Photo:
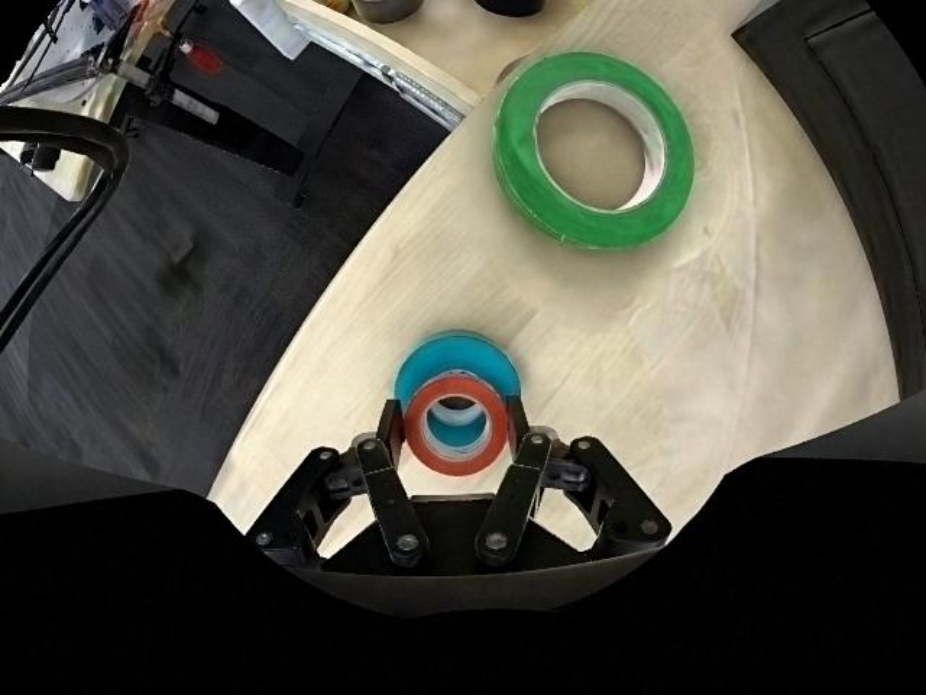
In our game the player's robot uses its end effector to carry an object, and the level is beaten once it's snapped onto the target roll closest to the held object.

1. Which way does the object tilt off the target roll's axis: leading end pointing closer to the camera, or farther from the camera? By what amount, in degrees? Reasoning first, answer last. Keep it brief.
Leading end at (456, 418)
10 mm back along its center line: (456, 423)
If it were straight, that would be at (456, 426)
The difference has a component of 3.6 px closer to the camera
At about 1.7 px/mm, that's 3.6 / 1.7 = 2.1 mm
Its tail end leans asin(2.1 / 10) = 12° that way, so its leading end points farther from the camera
=> 12 degrees farther
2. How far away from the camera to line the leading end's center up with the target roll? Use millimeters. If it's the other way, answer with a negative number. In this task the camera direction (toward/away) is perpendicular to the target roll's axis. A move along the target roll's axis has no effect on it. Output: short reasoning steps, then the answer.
Leading end at (456, 418), target roll at (457, 398)
Gap along the axis ≈ 9.2 mm
Pushed straight on, it lands at (456, 411)
Its miss has a component of 13.1 px farther from the camera
Scale that way ≈ 1.61 px/mm
Offset = 13.1 / 1.61 = 8.1 mm
=> -8.1
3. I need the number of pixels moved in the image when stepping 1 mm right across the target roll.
1.8
